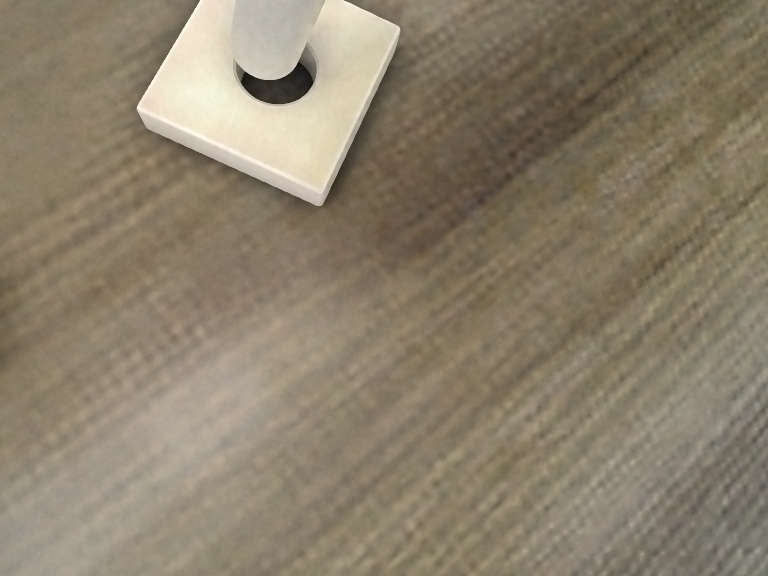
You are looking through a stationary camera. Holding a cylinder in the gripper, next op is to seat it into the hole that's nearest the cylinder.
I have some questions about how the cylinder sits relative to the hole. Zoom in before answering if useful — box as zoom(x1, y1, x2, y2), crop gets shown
zoom(150, 0, 350, 200)
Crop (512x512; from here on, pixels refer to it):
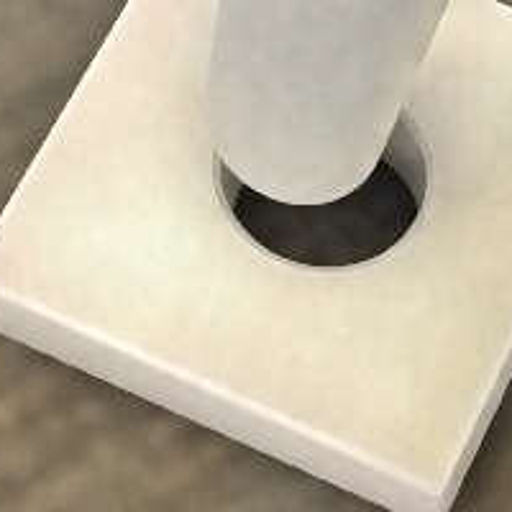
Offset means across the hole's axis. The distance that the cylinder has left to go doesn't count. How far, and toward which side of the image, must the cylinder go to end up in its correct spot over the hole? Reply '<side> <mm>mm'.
right 2mm
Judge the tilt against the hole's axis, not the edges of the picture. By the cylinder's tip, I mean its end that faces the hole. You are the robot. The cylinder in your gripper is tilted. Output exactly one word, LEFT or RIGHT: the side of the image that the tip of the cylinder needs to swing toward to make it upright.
RIGHT
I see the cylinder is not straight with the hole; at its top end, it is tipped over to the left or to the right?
It is tipped to the right.
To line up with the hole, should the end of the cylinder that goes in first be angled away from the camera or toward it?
toward
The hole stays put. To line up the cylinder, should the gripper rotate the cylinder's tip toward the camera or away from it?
Rotate the tip 11.3° toward the camera.
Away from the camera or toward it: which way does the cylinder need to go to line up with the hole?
toward
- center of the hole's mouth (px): (324, 171)
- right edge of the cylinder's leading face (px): (384, 121)
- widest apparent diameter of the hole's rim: 204 px
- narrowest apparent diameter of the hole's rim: 180 px
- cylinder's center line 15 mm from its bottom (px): (320, 34)
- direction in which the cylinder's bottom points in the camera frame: [-0.31, 0.01, 0.95]
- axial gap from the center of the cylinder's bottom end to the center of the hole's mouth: 0.005 m
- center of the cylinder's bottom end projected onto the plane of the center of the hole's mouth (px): (298, 150)
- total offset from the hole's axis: 0.003 m
